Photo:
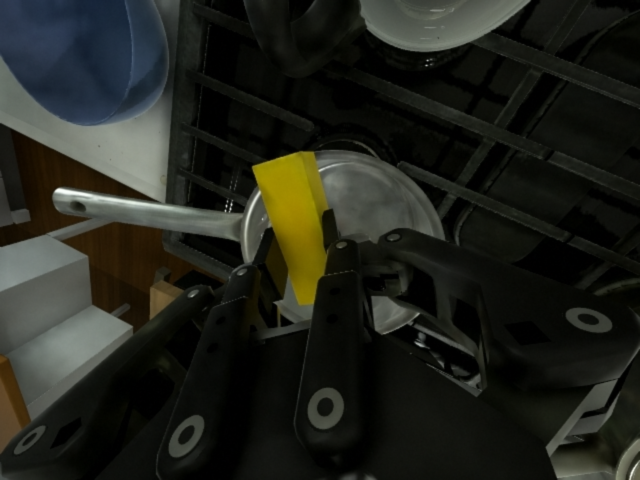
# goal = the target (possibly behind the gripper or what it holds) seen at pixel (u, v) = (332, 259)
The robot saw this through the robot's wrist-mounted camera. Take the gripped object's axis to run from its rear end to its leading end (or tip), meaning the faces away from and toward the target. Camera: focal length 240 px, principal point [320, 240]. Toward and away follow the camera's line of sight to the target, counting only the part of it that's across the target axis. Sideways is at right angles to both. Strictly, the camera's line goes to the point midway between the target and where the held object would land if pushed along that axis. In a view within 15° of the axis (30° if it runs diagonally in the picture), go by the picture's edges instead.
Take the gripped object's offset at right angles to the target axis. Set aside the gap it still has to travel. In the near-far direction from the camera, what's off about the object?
It's too near the camera.
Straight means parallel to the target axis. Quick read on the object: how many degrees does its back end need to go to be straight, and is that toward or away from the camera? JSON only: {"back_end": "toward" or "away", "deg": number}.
{"back_end": "away", "deg": 3}
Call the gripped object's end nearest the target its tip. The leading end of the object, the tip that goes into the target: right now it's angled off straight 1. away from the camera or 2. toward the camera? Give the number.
1
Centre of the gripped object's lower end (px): [311, 223]
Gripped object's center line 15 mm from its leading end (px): [305, 231]
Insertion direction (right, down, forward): [0.24, -0.38, 0.89]
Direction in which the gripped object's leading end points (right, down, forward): [0.21, -0.34, 0.92]
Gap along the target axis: 24.6 mm
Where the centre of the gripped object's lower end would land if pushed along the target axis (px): [321, 212]
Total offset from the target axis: 37.2 mm
